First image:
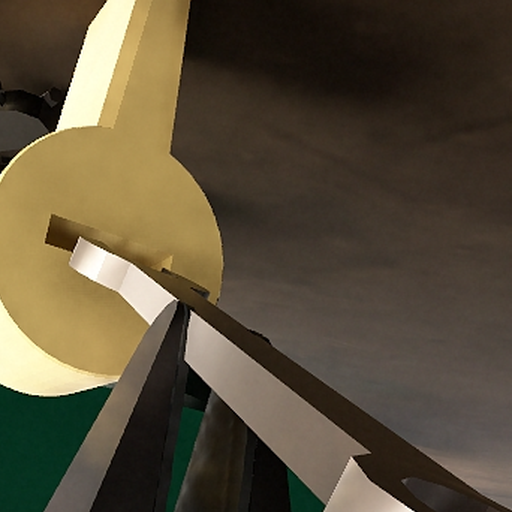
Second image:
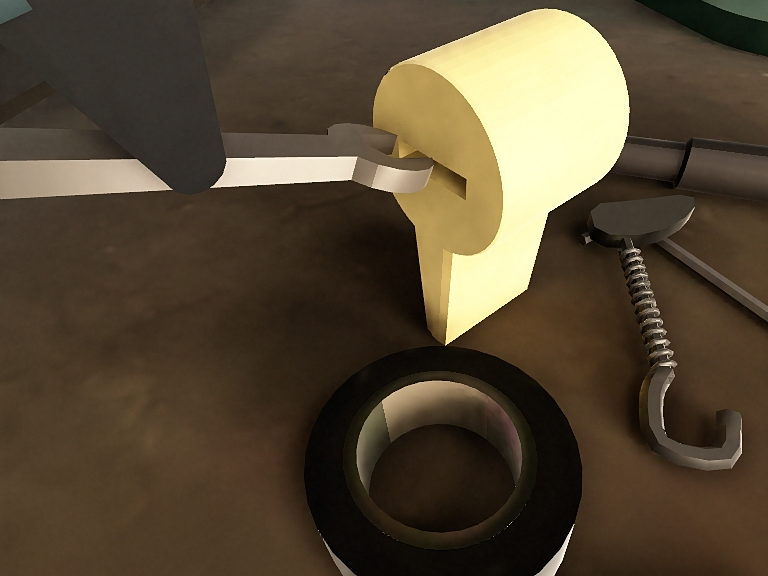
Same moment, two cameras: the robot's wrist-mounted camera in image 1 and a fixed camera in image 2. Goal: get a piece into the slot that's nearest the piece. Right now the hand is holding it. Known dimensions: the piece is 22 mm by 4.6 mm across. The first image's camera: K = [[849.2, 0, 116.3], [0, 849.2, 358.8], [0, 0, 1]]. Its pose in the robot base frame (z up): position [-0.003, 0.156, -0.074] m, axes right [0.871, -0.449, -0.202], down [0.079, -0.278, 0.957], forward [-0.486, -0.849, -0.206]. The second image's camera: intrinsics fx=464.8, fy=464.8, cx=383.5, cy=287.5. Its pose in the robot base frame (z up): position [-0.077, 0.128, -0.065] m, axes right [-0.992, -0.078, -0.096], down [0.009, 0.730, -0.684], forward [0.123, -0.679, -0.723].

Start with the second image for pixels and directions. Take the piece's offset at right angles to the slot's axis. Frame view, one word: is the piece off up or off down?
up
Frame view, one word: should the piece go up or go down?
down
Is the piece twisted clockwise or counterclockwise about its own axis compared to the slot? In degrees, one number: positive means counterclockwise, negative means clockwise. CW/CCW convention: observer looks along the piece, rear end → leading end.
-5
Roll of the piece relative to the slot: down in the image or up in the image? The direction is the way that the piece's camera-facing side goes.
down
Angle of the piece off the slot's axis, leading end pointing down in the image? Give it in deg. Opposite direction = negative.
16
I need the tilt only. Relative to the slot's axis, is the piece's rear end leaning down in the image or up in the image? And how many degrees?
16° up
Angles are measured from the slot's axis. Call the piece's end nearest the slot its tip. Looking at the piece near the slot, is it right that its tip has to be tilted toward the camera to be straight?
Yes
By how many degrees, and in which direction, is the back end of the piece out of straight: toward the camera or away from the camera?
19°, toward the camera
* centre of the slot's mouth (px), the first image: (110, 249)
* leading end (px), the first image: (127, 267)
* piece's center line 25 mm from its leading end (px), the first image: (162, 296)
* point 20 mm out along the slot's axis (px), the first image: (159, 216)
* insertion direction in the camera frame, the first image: [-0.37, 0.12, 0.92]
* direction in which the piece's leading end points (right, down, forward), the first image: [-0.18, -0.26, 0.95]
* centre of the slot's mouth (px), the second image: (430, 168)
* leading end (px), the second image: (411, 156)
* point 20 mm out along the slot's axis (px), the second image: (354, 206)
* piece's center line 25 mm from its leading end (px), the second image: (315, 157)
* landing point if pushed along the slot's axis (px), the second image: (422, 150)
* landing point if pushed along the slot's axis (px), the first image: (120, 271)
